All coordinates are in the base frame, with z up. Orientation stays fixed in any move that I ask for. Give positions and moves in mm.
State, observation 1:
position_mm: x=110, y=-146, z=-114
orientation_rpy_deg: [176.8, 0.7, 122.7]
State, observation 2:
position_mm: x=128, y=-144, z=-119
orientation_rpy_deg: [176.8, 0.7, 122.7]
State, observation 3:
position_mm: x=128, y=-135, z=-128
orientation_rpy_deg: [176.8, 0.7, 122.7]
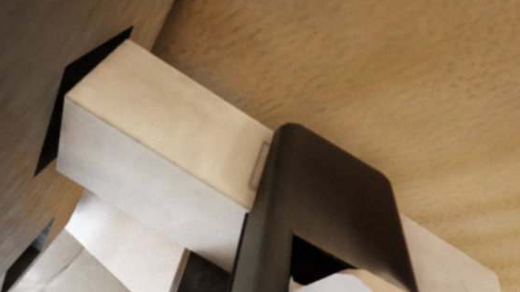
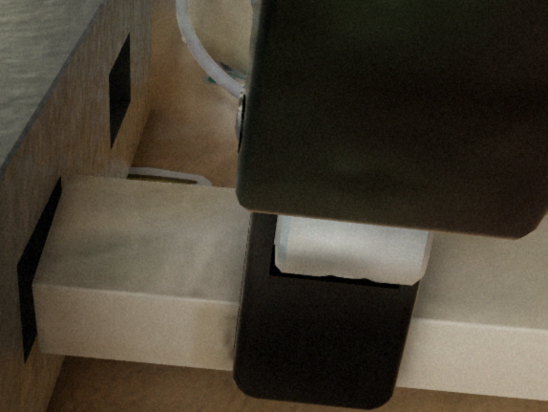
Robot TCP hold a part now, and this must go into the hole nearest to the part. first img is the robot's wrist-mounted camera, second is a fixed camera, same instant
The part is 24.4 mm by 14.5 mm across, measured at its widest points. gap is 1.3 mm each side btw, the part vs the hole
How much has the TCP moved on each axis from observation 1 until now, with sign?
x=18, y=11, z=-14

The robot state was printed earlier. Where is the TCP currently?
x=128, y=-135, z=-128

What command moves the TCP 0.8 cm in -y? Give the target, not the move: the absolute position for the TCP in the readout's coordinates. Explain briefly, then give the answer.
Now at x=128, y=-135, z=-128
Move by x=0, y=-8, z=0
x: 128 + 0 = 128
y: -135 - 8 = -143
z: -128 + 0 = -128
Answer: x=128, y=-143, z=-128

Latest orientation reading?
[176.8, 0.7, 122.7]
